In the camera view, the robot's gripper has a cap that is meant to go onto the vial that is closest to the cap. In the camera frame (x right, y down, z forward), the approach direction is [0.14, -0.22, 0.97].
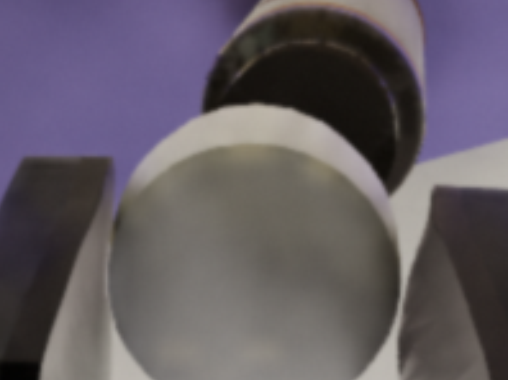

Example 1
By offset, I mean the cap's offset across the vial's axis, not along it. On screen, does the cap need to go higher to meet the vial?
Yes
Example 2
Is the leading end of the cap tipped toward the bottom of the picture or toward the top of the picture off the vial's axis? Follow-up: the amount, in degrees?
up, 1 degree
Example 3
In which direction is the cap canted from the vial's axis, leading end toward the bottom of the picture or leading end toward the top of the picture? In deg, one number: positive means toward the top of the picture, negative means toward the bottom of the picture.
+1
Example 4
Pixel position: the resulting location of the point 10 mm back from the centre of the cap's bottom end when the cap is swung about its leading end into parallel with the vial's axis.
(241, 267)
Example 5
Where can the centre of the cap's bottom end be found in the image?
(255, 228)
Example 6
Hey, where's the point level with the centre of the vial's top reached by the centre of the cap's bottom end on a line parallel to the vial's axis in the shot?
(285, 146)
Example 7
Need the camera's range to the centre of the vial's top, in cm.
14.2 cm
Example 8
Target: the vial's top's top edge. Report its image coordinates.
(306, 48)
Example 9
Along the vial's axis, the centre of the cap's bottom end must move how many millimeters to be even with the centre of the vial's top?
Unclear when looking along the axis: about 26 to 41 mm. A look from the side would settle it.
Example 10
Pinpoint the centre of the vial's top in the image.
(304, 139)
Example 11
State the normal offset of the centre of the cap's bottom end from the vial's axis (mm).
2 mm
